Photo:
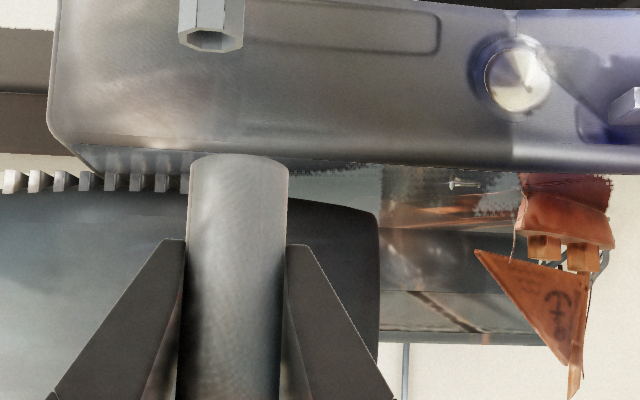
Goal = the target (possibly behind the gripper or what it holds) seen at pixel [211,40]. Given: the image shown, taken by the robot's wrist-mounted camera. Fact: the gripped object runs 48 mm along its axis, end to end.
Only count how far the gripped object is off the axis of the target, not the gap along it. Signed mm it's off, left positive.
-6.5 mm
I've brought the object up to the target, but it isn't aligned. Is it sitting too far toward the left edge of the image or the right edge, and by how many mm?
The right edge, 6.5 mm
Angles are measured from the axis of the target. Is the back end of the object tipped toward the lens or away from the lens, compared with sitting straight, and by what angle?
Toward the lens, 8°
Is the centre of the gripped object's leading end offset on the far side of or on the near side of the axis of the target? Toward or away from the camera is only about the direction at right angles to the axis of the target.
Near side
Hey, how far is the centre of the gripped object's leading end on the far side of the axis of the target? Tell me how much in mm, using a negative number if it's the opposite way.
-7.3
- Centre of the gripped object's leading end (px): [239, 170]
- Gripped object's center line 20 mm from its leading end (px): [233, 283]
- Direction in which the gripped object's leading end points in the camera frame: [0.02, -0.96, 0.29]
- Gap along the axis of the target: 26.4 mm
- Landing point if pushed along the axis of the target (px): [246, 28]
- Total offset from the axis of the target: 9.8 mm
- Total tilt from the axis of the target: 8 degrees
